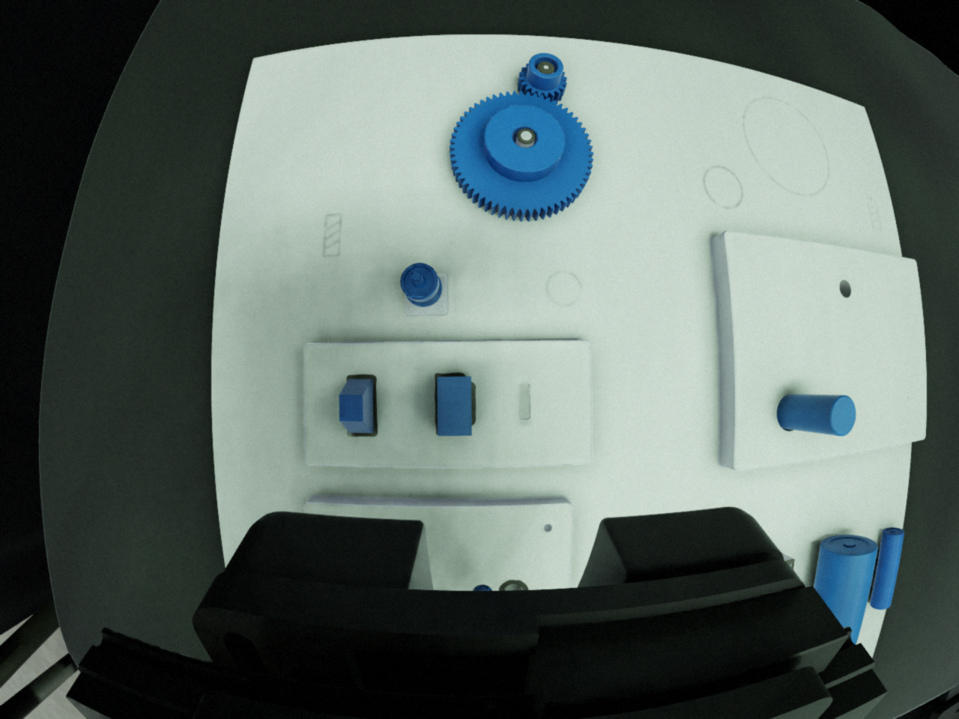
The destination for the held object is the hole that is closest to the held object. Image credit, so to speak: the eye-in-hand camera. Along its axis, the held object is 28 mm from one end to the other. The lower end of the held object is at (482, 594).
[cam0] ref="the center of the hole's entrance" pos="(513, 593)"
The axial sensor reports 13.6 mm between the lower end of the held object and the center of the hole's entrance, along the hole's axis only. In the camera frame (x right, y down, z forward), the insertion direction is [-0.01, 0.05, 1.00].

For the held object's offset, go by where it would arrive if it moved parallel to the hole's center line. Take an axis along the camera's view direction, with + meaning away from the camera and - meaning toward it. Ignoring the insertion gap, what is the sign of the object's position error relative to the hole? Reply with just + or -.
-

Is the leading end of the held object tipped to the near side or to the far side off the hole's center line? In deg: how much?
Hard to tell from this view: probably between 3° to the far side and 31° to the far side. A closer look or another angle would help.
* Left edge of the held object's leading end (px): (471, 595)
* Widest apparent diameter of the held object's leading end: 22 px
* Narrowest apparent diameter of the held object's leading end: 20 px
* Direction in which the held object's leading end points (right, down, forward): [-0.01, 0.26, 0.97]
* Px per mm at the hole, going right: 2.4
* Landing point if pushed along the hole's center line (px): (481, 580)
